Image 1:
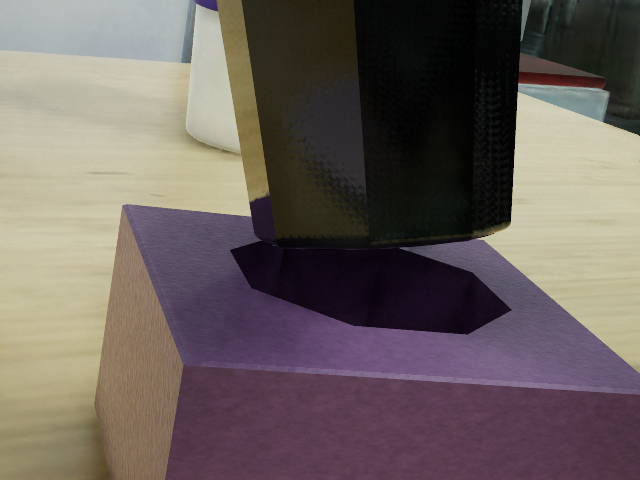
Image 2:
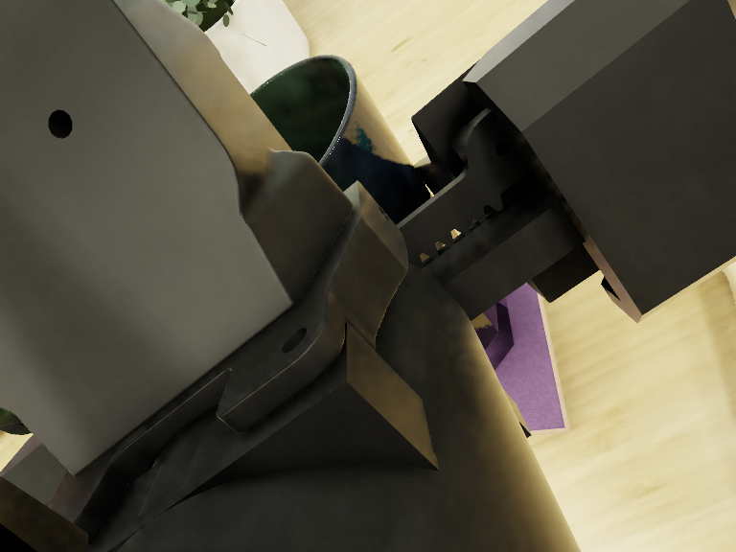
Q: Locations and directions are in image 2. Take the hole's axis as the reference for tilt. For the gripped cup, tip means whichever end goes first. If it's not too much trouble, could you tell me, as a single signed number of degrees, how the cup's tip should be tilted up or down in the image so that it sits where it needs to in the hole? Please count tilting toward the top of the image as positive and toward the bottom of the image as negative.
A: +13°
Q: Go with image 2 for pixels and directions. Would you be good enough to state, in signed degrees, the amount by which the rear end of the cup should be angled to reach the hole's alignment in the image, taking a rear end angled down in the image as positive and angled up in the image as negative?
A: +13°
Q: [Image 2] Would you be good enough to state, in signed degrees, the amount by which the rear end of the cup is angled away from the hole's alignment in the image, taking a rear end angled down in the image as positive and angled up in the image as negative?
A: -13°
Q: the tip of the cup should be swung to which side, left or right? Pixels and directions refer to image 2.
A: left
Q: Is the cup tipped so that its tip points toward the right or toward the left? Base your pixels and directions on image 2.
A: Its tip points toward the right.
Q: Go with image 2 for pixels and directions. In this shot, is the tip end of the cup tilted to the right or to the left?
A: It's tilted to the right.
